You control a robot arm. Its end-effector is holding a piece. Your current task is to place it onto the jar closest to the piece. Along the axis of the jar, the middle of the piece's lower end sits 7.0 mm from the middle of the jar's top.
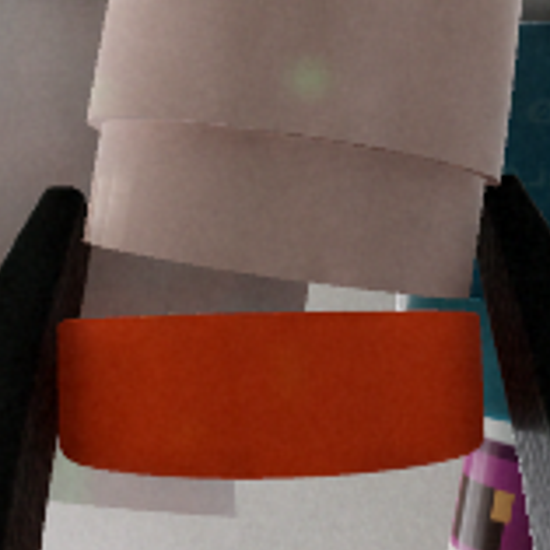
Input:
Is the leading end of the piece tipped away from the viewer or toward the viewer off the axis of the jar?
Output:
away
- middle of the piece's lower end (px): (268, 322)
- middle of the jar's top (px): (276, 270)
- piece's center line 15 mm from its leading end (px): (271, 435)
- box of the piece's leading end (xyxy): [59, 309, 479, 329]
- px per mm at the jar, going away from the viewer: 0.2
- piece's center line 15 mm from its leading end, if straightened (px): (252, 432)
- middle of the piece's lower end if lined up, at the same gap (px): (268, 322)
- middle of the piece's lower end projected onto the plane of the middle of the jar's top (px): (276, 270)
